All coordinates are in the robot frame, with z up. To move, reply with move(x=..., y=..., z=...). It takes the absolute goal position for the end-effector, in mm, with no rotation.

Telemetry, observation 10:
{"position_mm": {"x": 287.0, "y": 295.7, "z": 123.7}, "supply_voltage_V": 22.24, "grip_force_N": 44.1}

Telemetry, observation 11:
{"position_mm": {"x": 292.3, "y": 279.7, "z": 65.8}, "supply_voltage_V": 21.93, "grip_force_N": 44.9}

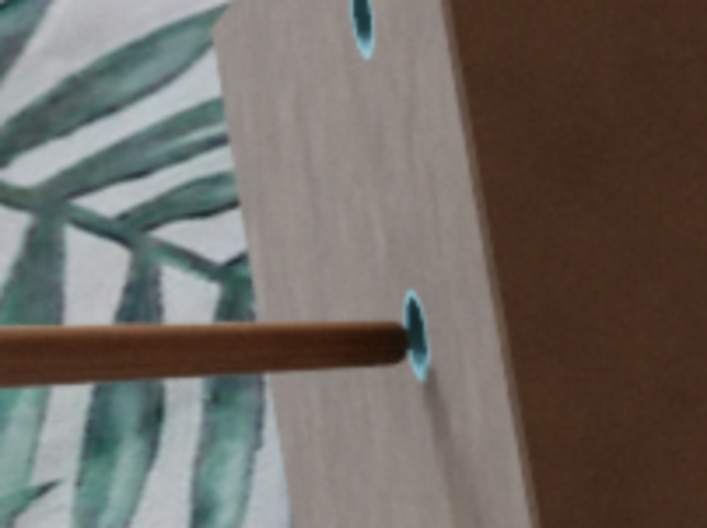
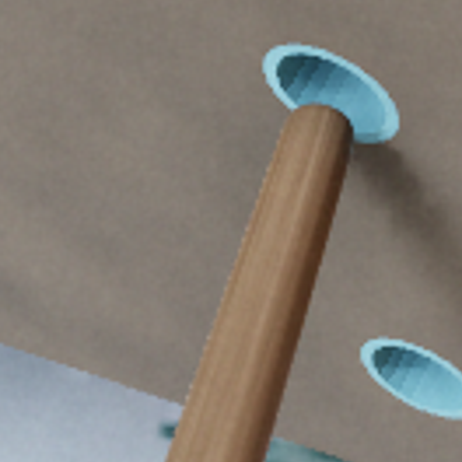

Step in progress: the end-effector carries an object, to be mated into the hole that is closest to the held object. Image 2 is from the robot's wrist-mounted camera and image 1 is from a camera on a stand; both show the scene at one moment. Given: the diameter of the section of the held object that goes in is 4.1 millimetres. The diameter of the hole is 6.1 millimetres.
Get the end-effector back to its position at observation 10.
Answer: move(x=287.0, y=295.7, z=123.7)
